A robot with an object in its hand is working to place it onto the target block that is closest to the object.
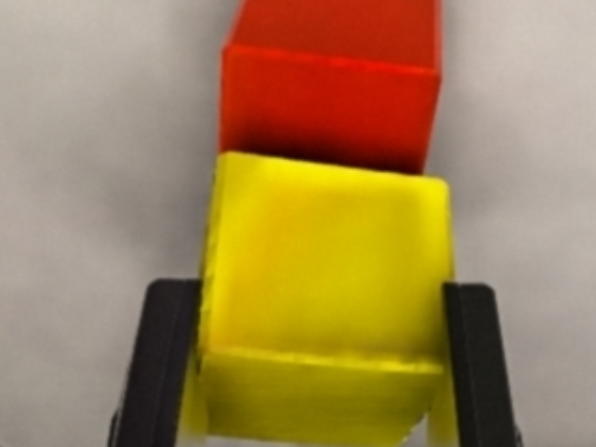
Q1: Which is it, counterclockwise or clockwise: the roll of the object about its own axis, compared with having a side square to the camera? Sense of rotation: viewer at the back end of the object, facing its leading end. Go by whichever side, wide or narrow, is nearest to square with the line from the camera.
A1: Clockwise
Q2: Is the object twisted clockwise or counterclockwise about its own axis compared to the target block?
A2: Clockwise
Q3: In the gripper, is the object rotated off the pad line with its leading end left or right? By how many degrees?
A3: 0.1 degrees left
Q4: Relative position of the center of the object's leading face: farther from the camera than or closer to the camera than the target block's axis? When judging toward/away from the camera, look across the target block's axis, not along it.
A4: Farther
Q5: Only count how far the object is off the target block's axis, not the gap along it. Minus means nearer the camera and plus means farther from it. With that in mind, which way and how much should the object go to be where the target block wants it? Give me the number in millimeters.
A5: -9 mm
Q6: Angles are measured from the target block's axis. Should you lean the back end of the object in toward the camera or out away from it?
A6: toward
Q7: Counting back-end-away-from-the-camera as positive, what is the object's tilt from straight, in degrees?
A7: 13.7 degrees
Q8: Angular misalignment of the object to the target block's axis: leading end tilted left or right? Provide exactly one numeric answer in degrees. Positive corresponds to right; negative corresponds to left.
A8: -6.7
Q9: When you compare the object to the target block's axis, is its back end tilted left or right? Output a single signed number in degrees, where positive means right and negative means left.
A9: 6.7
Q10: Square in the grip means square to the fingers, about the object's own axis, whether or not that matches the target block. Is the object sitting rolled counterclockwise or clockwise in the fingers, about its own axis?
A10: Clockwise
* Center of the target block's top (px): (322, 147)
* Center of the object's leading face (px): (315, 223)
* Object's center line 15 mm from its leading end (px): (313, 318)
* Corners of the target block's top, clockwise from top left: (218, 44), (444, 73), (413, 235), (215, 209)
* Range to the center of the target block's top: 12.8 cm
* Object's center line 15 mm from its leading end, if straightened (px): (302, 302)
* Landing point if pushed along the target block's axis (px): (319, 196)
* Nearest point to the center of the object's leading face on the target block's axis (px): (317, 173)
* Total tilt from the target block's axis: 15.2 degrees
